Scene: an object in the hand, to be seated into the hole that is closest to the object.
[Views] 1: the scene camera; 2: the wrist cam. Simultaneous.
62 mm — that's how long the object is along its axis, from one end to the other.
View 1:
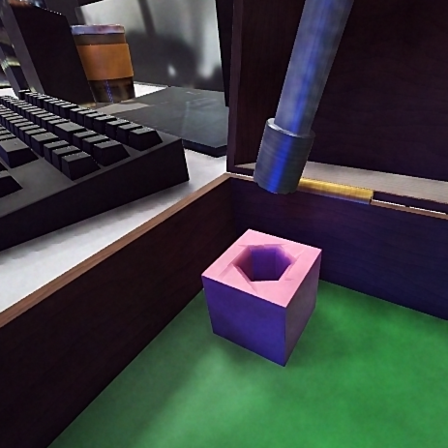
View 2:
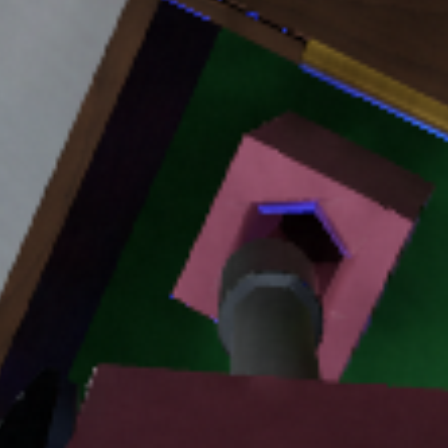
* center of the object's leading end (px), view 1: (274, 183)
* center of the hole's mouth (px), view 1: (264, 261)
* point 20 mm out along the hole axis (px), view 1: (261, 199)
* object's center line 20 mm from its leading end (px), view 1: (300, 97)
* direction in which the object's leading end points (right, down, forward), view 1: [-0.23, 0.77, 0.59]
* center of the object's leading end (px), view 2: (268, 284)
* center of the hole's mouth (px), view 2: (289, 260)
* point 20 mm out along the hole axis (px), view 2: (249, 303)
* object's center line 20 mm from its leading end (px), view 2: (272, 343)
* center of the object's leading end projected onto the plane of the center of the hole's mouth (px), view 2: (310, 238)
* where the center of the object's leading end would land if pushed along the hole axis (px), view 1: (274, 254)

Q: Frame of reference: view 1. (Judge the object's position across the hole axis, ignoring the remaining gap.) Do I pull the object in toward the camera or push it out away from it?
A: Pull it in toward the camera, 3.1 mm.

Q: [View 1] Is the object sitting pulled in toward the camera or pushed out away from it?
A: Pushed out away from the camera, 3.1 mm.

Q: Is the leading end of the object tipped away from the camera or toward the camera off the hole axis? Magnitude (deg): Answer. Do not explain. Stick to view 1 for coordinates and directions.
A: away, 1.4 degrees

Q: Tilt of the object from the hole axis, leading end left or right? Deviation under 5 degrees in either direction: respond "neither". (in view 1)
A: left

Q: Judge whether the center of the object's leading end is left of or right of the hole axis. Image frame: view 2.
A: right

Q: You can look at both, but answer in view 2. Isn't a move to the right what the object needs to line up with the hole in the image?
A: No
